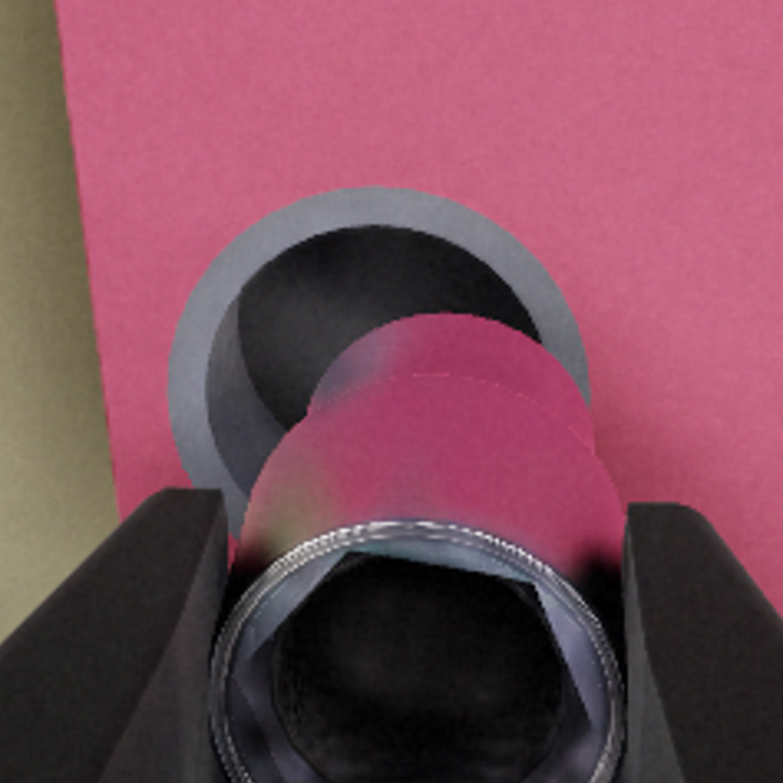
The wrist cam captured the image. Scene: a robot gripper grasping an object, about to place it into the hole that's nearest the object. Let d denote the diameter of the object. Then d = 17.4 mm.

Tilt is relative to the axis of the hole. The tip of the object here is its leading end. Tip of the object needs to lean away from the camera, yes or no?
Yes

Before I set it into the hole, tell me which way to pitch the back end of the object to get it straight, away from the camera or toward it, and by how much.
Toward the camera by 9°

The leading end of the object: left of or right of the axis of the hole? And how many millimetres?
Right, 4 mm

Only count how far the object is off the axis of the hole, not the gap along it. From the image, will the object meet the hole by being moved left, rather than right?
Yes

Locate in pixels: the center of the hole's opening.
[377, 394]

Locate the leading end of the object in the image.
[448, 444]

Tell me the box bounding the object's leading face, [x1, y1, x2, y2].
[304, 311, 593, 572]

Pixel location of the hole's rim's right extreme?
[548, 424]

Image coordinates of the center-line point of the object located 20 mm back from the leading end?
[422, 652]

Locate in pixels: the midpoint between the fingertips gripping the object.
[425, 608]

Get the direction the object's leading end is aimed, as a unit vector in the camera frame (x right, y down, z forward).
[0.09, -0.31, 0.95]

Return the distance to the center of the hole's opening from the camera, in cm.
14.1 cm

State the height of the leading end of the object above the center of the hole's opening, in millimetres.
8 mm

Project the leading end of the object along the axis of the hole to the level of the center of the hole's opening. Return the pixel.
[454, 397]
